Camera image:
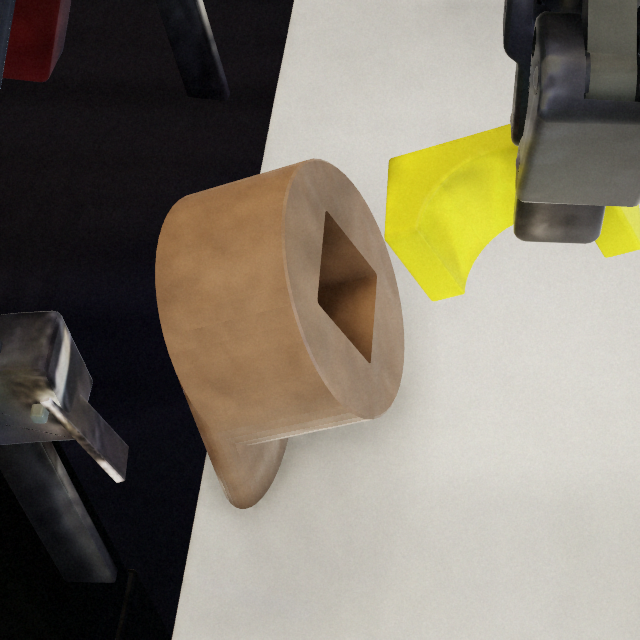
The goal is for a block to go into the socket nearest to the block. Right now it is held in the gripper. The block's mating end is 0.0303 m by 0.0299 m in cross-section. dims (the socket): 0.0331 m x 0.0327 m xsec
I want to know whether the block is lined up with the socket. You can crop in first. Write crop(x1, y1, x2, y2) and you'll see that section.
crop(220, 90, 570, 440)
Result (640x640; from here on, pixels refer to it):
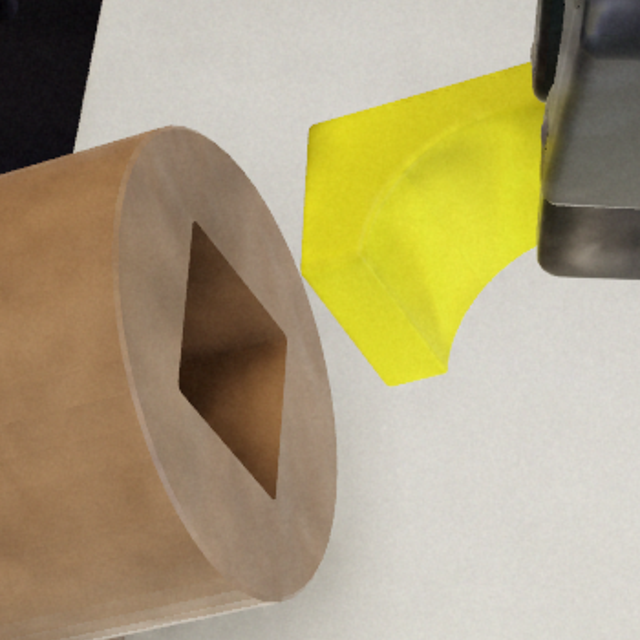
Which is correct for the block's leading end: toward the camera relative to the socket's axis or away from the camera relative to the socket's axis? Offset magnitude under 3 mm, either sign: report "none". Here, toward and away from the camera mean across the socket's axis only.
toward
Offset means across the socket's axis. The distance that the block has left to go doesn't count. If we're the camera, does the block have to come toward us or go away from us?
away from us
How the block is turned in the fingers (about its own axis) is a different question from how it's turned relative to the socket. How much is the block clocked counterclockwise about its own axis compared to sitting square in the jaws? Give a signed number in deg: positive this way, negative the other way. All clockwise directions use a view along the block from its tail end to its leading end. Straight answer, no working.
0
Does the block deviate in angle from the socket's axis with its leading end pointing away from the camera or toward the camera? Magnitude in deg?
0°
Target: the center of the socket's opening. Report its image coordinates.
(235, 361)
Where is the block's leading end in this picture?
(345, 257)
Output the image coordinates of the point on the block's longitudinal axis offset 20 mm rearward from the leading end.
(468, 222)
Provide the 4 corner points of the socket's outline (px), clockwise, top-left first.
(193, 216), (287, 337), (276, 504), (177, 388)
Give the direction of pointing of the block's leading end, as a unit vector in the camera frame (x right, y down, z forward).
[-0.88, 0.23, 0.42]
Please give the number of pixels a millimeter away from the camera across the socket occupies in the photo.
2.6
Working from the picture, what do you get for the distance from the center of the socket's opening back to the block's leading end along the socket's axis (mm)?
23
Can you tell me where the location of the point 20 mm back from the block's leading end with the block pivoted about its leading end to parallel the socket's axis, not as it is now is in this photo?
(469, 225)
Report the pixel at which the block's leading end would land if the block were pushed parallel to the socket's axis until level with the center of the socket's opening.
(207, 294)
